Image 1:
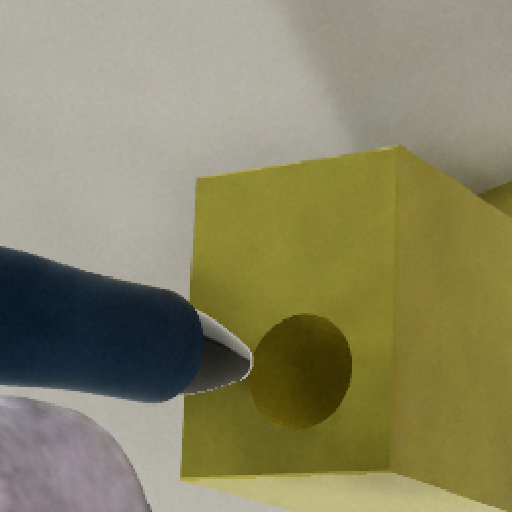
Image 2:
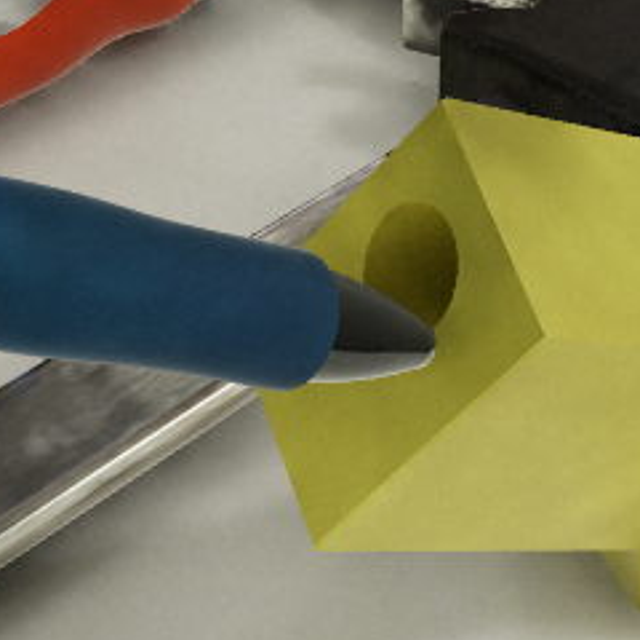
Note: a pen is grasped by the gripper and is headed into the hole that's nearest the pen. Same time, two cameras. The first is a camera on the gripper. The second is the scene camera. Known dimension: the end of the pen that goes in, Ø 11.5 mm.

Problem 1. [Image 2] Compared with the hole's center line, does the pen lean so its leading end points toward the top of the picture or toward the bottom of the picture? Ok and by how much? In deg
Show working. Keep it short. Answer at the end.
Leading end at (420, 345)
30 mm back along its center line: (148, 291)
If it were straight, that would be at (126, 318)
The difference has a component of 29.7 px toward the top of the picture
At about 13.45 px/mm, that's 29.7 / 13.45 = 2.2 mm
Its back end leans asin(2.2 / 30) = 4° that way, so its leading end points toward the bottom of the picture
So: down, 4°
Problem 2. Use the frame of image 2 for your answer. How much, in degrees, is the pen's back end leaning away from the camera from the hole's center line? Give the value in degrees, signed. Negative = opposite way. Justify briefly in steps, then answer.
Leading end at (420, 345)
30 mm back along its center line: (148, 291)
If it were straight, that would be at (126, 318)
The difference has a component of 17.1 px nearer to the camera
At about 7.68 px/mm, that's 17.1 / 7.68 = 2.2 mm
Its back end leans asin(2.2 / 30) = 4° that way, so its leading end points further from the camera
So: -4
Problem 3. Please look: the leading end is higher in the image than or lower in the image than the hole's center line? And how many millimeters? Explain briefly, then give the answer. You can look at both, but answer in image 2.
Leading end at (420, 345), hole at (409, 270)
Gap along the axis ≈ 0.9 mm
Pushed straight in, it lands at (428, 346)
Its miss has a component of 73.4 px toward the bottom of the picture
Scale that way ≈ 11.65 px/mm
Offset = 73.4 / 11.65 = 6.3 mm
So: lower, 6.3 mm
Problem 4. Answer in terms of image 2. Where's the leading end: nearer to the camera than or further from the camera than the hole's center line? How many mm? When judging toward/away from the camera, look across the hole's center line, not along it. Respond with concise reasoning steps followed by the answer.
Image 2: leading end at (420, 345), hole at (409, 270)
Image 1: leading end at (237, 362), hole at (299, 371)
Let g be the gap along the axis, d the offset away from image 2's camera, and s the offset downward in image 2
s ≈ 6.3 mm
In image 2 it looks -1.7 mm out along the axis: 0.74 g + 0.67 d - 0.02 s = -1.7
In image 1 it looks 1.6 mm across the axis (down is positive): -0.96 d - 0.27 s = 1.6
Solving: g = 1.0 mm, d = -3.4 mm
So: nearer, 3.4 mm
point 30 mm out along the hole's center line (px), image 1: (134, 304)
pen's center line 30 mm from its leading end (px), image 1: (68, 328)
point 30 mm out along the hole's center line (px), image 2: (120, 234)
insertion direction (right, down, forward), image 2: [0.72, 0.08, 0.69]
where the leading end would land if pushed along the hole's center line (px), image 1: (241, 363)
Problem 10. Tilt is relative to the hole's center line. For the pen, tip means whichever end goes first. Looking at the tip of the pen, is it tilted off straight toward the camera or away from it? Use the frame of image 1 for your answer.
Away
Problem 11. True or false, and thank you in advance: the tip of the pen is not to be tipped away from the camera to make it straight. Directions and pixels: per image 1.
True
